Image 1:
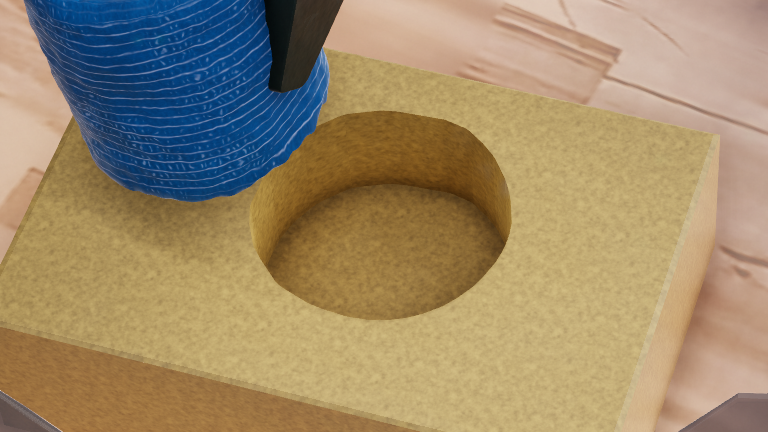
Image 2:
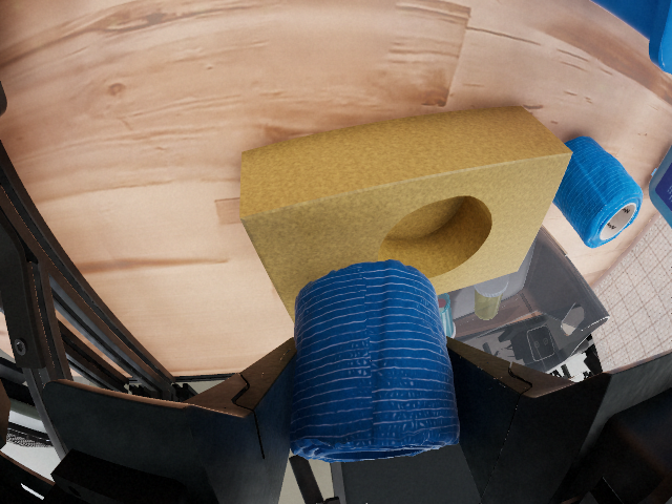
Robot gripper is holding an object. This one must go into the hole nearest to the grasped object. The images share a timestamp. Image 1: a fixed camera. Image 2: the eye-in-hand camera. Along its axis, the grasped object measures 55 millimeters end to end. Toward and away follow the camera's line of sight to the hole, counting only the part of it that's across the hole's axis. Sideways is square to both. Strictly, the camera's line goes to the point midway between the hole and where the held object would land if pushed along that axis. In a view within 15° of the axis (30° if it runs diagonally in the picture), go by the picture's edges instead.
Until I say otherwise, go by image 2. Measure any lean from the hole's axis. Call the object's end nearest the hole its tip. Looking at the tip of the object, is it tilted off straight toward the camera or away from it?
Away
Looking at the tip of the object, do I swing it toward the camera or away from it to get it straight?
Toward
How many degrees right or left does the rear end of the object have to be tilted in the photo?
9° right.
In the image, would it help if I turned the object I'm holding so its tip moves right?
No
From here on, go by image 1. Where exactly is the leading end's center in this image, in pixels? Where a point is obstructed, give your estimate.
[210, 113]
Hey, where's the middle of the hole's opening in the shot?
[380, 210]
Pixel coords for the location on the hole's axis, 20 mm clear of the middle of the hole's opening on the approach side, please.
[374, 149]
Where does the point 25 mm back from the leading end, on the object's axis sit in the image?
[176, 24]
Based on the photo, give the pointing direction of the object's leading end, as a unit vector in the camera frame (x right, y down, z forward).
[0.21, 0.65, 0.73]
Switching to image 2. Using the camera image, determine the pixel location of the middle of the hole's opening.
[437, 243]
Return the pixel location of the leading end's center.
[365, 297]
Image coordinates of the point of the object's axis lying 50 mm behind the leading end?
[373, 441]
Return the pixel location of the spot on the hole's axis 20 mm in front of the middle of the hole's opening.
[456, 283]
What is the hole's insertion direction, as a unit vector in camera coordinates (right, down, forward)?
[-0.20, -0.76, 0.62]
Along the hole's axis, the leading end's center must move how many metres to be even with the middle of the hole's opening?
0.017 m
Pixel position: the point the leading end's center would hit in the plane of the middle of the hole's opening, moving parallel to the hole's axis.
[354, 261]
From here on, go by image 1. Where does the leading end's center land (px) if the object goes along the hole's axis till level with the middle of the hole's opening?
[219, 165]
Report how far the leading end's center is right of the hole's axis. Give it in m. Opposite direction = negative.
-0.031
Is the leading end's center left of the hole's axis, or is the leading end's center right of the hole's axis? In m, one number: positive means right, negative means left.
-0.031
